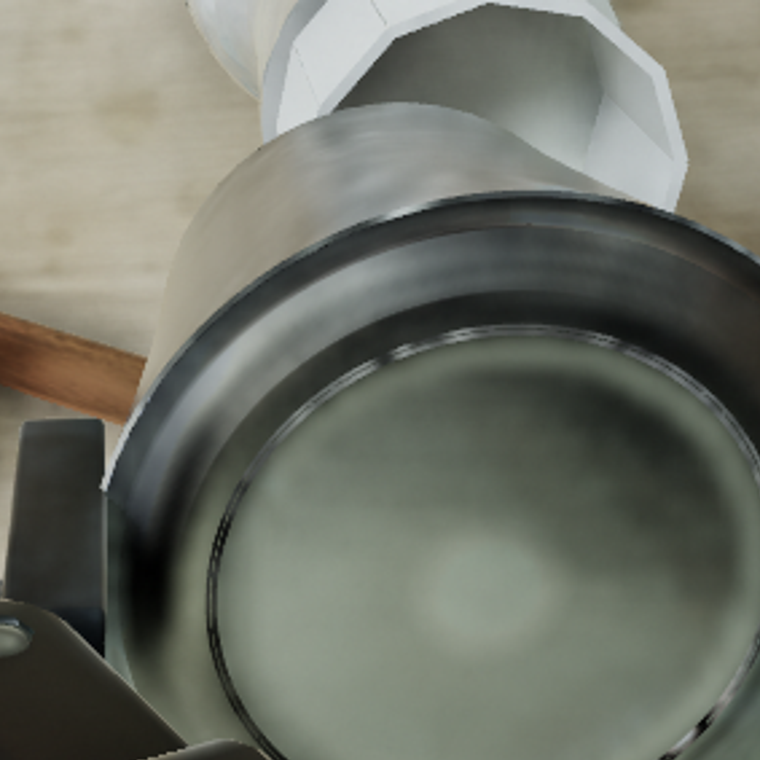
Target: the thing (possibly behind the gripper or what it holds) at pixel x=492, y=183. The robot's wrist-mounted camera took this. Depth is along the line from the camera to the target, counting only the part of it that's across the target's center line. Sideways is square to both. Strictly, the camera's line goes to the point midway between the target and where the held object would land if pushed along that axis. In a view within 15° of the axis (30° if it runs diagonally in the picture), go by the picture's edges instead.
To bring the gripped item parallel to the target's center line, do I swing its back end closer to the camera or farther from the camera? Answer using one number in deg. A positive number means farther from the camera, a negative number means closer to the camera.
-1
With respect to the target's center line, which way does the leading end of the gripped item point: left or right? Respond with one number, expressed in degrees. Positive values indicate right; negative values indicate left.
-1
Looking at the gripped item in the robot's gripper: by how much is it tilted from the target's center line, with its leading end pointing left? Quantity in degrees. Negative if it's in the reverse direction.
1
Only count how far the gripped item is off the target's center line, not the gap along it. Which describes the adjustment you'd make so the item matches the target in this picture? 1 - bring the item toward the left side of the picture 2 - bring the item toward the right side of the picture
2
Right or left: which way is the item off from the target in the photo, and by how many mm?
Left, 17.2 mm
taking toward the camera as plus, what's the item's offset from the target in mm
-4.2 mm
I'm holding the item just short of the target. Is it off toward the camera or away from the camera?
It's off away from the camera.
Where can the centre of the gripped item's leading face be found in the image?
[380, 321]
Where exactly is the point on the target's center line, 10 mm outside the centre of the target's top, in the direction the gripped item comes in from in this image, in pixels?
[509, 209]
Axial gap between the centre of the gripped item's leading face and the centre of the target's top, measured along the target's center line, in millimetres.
12.1 mm
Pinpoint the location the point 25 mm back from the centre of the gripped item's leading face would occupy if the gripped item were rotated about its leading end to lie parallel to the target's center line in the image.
[413, 411]
